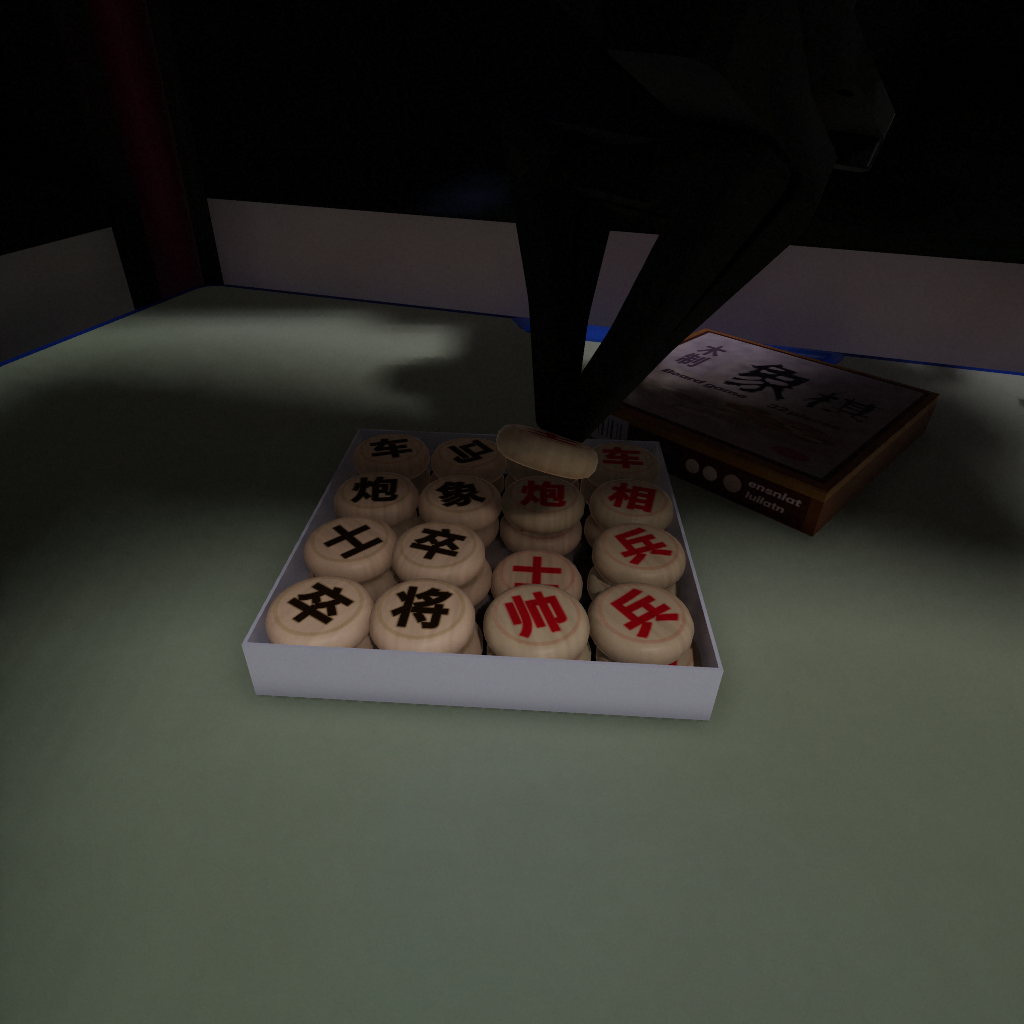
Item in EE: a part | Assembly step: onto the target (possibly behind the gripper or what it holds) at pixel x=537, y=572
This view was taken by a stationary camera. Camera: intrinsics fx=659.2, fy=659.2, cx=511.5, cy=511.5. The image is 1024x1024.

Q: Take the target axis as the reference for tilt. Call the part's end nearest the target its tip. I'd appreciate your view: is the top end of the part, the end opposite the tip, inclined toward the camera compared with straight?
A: No

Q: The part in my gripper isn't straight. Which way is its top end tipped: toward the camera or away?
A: Away from the camera.

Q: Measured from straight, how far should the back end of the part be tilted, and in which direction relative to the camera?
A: 22°, toward the camera

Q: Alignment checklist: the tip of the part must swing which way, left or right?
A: right
